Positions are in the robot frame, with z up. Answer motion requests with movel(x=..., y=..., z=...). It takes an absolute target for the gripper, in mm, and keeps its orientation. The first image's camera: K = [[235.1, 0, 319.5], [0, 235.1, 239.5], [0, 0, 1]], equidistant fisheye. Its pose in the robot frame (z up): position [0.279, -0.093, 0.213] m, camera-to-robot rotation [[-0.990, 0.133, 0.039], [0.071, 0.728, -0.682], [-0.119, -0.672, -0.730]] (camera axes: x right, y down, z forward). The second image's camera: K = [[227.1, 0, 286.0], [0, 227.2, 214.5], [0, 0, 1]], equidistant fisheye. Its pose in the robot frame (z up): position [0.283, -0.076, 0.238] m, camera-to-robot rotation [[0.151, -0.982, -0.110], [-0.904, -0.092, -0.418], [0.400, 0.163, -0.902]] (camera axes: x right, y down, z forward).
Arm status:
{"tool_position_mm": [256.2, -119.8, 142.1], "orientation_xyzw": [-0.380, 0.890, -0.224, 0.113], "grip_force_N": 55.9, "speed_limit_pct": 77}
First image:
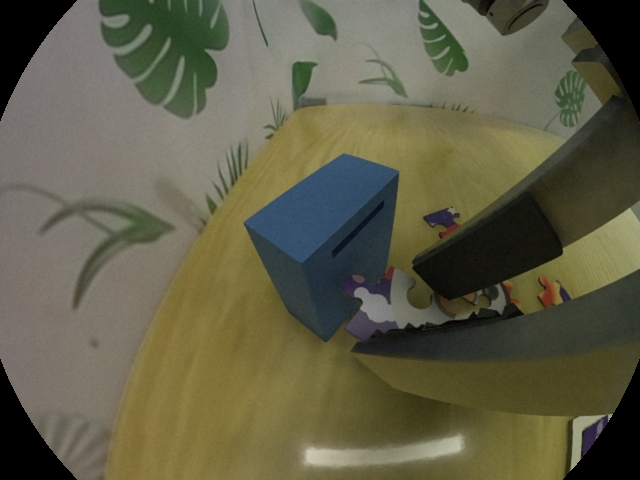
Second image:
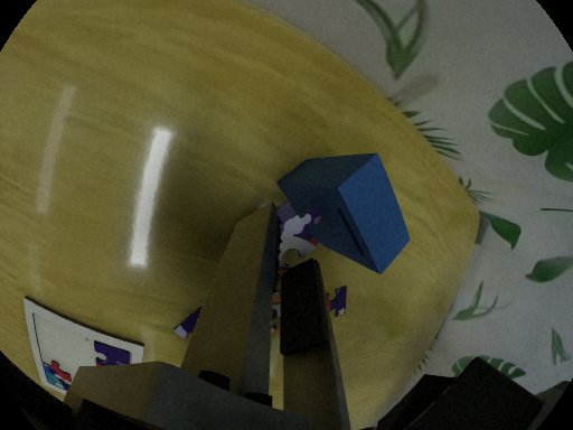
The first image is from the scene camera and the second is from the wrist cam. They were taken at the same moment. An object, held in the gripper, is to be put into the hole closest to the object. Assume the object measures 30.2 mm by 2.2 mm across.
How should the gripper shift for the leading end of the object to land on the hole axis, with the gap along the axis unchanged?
movel(x=246.1, y=-129.7, z=155.9)
